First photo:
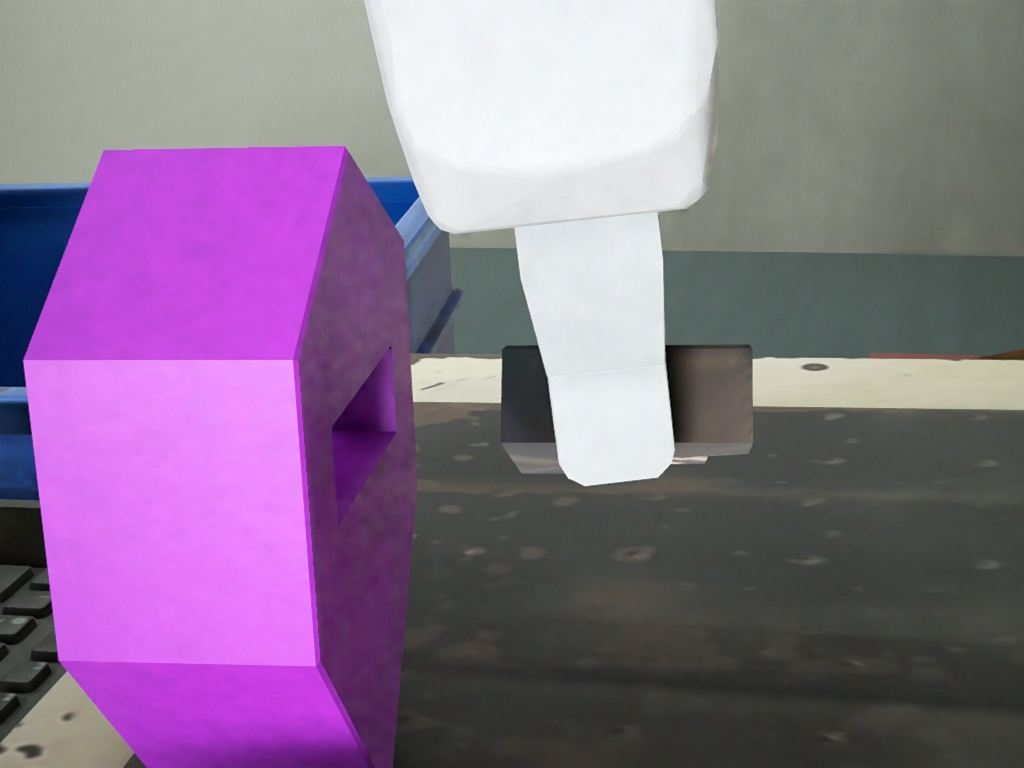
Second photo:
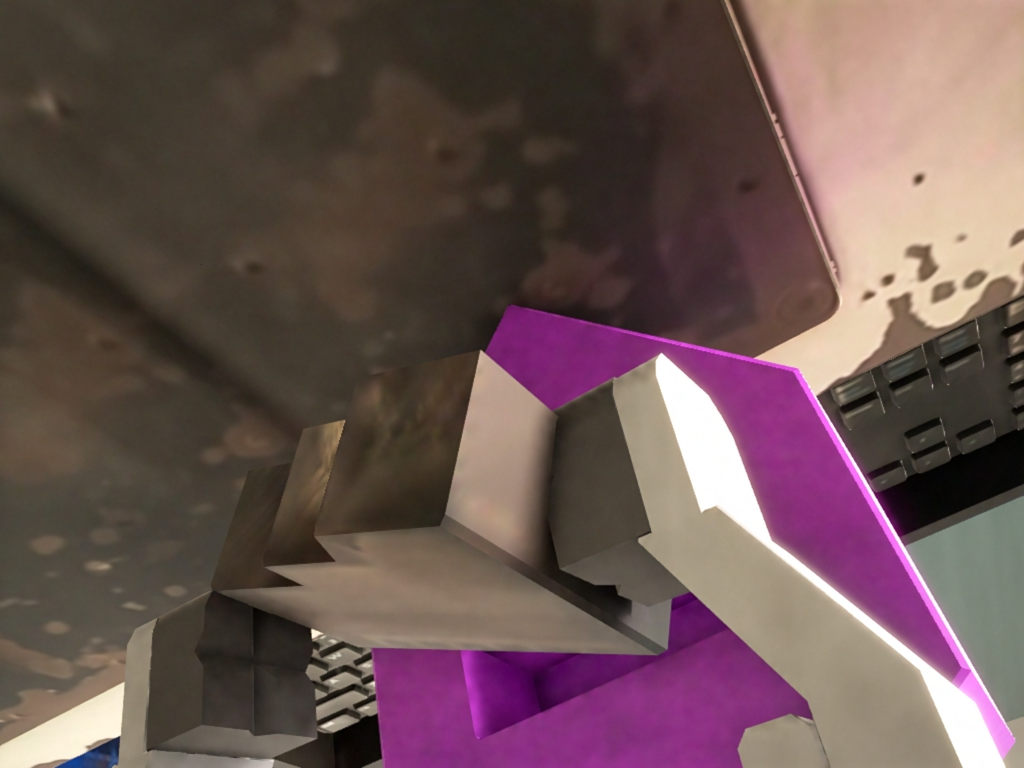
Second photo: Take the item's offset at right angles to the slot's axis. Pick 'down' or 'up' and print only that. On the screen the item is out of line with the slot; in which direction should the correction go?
up
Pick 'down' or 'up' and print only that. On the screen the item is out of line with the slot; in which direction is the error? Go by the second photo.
down
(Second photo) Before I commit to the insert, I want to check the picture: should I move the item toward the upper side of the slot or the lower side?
Move it toward the upper side in the picture.
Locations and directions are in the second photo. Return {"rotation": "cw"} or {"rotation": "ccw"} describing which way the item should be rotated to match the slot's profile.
{"rotation": "ccw"}
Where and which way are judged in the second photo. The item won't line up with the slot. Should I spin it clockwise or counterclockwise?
Spin it 25° counterclockwise.
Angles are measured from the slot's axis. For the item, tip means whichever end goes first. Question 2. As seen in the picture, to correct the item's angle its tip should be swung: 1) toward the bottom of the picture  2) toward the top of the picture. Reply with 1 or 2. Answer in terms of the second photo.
1
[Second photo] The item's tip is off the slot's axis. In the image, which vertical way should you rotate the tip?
Down
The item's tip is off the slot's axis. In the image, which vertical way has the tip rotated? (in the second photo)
Up
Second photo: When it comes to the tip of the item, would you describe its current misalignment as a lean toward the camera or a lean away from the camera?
Toward
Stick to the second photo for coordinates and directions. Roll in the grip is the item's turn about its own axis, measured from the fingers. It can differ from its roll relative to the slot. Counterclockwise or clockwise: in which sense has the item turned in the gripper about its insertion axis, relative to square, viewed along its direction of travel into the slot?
Clockwise
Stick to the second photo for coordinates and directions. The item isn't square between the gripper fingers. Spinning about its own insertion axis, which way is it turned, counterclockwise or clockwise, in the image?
clockwise
